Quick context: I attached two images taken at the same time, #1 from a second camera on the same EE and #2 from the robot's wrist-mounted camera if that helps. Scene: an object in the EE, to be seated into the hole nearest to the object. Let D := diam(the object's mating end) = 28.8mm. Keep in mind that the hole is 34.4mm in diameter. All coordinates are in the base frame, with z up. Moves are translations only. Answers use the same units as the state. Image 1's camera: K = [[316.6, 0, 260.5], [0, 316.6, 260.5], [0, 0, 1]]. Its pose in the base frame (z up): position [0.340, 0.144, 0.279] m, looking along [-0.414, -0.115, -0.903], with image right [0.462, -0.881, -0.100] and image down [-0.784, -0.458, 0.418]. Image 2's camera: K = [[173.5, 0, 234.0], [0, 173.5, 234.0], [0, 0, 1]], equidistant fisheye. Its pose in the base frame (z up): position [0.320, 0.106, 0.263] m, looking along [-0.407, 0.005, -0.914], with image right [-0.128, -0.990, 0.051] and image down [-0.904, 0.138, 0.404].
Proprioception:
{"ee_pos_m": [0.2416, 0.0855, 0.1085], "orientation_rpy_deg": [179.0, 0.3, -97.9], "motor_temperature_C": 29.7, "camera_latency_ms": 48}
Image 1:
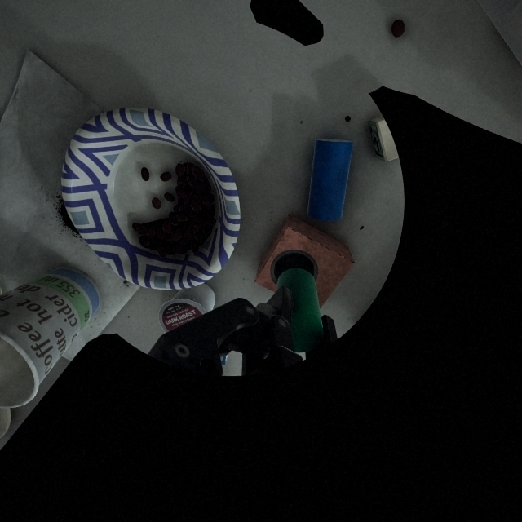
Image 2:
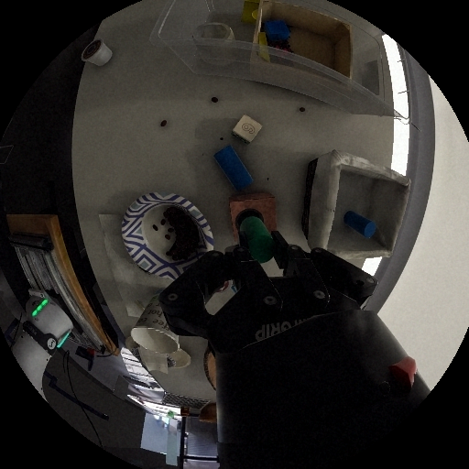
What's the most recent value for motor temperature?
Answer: 29.7 C
